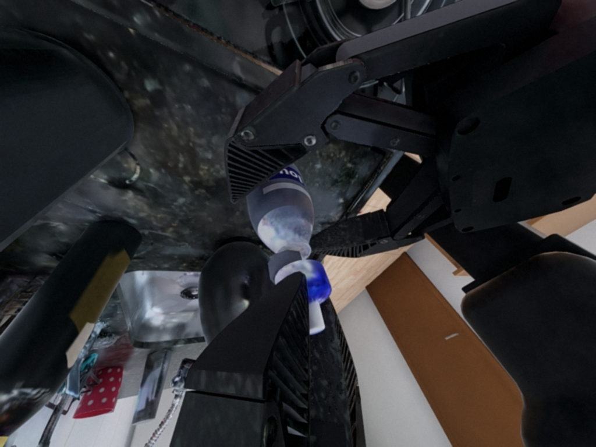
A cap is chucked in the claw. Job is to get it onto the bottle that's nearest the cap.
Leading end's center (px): [299, 274]
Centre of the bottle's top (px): [289, 275]
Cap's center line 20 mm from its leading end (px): [308, 308]
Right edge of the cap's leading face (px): [323, 267]
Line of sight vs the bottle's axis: 60°
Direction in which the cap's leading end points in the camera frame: [-0.23, -0.66, 0.71]
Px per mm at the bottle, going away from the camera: 0.8
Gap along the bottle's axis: 5 mm
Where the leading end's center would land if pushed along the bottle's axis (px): [297, 267]
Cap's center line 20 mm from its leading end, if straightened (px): [309, 308]
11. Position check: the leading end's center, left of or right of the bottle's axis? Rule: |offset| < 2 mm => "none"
Right
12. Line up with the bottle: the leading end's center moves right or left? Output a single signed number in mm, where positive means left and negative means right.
6
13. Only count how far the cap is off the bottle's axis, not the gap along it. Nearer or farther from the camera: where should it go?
farther
